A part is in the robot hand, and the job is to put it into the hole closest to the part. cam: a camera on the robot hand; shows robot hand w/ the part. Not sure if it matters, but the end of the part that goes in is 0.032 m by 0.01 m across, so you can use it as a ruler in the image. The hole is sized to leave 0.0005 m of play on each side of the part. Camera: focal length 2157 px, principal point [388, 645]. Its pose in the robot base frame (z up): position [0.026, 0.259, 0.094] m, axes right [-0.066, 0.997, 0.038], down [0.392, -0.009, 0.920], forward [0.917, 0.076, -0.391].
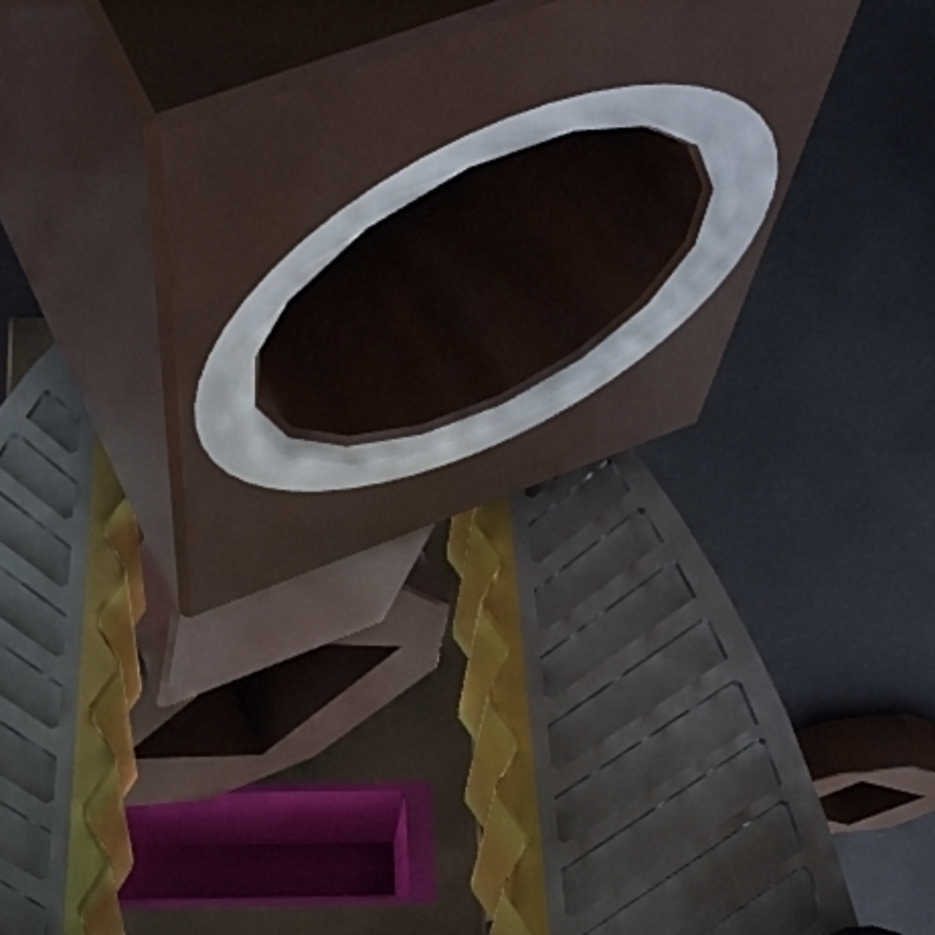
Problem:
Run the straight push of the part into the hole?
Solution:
Not yet. Roll the part 22.4 degrees clockwise, as seen from its tail end. Then slide it straight in.

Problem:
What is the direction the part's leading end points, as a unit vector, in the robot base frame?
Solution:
[1.00, 0.01, 0.00]

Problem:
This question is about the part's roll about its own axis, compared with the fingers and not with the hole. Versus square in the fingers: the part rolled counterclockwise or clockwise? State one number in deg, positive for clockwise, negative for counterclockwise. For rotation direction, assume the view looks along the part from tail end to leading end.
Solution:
-22.5

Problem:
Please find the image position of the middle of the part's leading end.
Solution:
[238, 729]

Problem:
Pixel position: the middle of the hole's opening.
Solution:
[242, 844]

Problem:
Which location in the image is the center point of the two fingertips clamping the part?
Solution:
[298, 388]

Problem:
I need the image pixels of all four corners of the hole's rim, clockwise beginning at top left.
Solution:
[77, 794], [404, 790], [409, 895], [75, 900]

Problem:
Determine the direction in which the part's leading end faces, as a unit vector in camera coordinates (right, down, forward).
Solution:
[-0.06, 0.39, 0.92]

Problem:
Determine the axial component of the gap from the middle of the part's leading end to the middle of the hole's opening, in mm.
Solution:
31.9 mm
